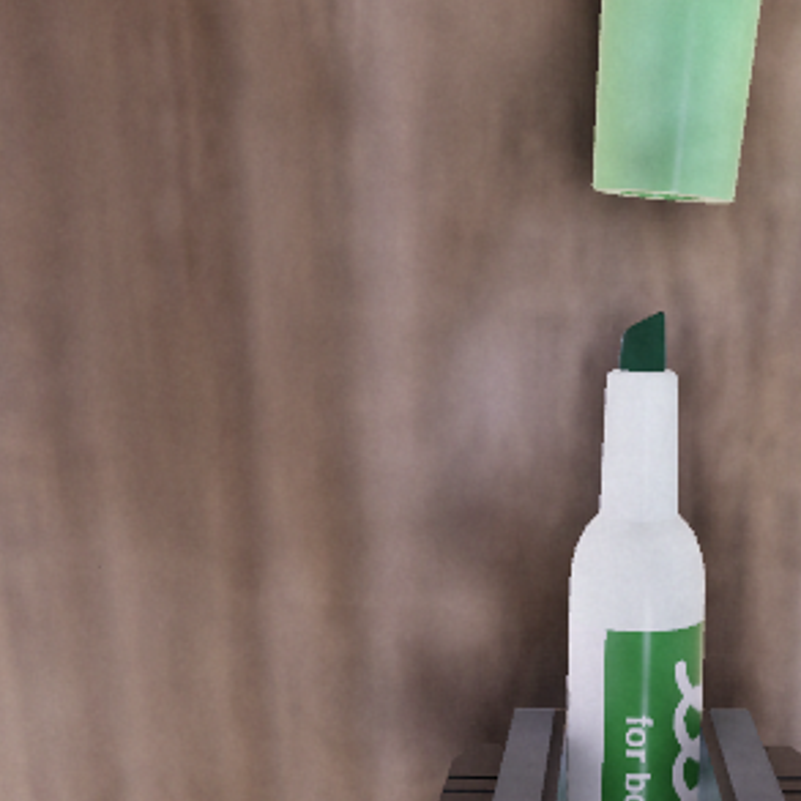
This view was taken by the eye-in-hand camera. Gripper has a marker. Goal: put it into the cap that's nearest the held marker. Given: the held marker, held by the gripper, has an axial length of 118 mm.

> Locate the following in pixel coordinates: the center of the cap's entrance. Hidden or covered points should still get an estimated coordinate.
[663, 196]
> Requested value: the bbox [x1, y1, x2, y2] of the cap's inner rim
[620, 191, 705, 200]
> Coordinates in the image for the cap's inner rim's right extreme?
[706, 200]
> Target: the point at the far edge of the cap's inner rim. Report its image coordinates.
[662, 198]
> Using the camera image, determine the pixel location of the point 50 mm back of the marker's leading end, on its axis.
[640, 730]
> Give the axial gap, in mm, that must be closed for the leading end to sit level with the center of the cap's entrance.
12.2 mm
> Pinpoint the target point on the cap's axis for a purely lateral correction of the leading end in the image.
[652, 310]
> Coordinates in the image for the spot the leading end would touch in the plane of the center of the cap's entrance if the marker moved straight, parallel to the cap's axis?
[662, 194]
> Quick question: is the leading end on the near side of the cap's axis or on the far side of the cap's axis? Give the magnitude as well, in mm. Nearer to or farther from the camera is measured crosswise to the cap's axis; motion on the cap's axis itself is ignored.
Unclear from this view: probably between 14.0 mm to the near side and 11.0 mm to the far side. I'd look again from closer, or from another side.
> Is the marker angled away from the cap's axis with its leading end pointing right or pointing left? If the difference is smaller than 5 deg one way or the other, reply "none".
none
